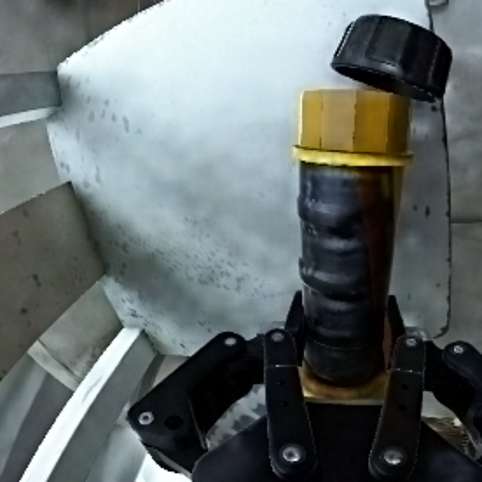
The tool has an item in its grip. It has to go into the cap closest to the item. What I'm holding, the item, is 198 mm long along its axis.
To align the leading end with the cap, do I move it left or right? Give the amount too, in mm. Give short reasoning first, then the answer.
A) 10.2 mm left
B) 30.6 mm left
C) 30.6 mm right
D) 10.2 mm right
Leading end at [356, 95], cap at [385, 84]
Gap along the axis ≈ 10.1 mm
Pushed straight in, it lands at [364, 73]
Its miss has a component of 23.8 px left
Scale that way ≈ 2.34 px/mm
Offset = 23.8 / 2.34 = 10.2 mm
=> D

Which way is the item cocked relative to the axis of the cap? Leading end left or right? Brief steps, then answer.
Leading end at [356, 95]
50 mm back along its center line: [350, 212]
If it were straight, that would be at [321, 207]
The difference has a component of 28.7 px right
At about 2.29 px/mm, that's 28.7 / 2.29 = 12.5 mm
Its rear end leans asin(12.5 / 50) = 14° that way, so its leading end points left
=> left
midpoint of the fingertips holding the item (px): [344, 306]
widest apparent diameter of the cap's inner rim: 106 px
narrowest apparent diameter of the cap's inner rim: 14 px
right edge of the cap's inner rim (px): [435, 102]
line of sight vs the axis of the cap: 82 degrees
